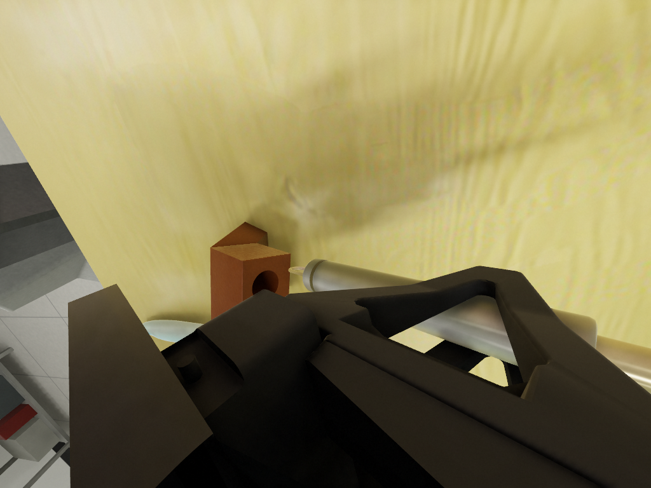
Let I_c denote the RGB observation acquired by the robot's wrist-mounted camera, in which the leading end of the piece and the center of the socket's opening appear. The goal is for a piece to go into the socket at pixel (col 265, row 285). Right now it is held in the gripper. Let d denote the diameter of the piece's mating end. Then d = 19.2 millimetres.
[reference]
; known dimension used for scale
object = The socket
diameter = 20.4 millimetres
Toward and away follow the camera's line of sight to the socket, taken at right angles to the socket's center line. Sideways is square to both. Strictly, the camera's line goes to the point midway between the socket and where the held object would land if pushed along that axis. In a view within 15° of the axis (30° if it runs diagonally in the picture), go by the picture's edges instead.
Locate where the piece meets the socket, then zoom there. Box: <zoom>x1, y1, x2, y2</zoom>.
<zoom>240, 160, 410, 330</zoom>
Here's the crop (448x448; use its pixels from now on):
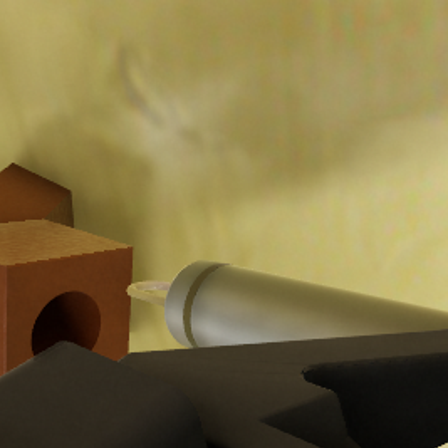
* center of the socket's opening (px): [67, 331]
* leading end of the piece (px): [137, 285]
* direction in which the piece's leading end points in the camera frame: [-0.70, -0.11, 0.71]
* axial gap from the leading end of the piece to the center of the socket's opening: 15.5 mm
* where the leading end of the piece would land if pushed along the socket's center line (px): [97, 271]
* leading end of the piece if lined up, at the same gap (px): [106, 350]
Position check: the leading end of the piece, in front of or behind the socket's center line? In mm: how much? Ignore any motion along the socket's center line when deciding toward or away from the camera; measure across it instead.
0.7 mm behind
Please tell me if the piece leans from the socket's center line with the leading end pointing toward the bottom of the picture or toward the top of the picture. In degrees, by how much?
2° down
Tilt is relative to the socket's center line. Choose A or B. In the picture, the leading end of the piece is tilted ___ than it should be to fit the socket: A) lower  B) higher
A
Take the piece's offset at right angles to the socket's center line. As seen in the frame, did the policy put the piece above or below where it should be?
Above
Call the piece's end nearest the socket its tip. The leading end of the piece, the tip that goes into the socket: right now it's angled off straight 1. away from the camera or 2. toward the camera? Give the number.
1
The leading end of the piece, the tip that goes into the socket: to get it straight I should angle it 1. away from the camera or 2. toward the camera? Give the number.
2
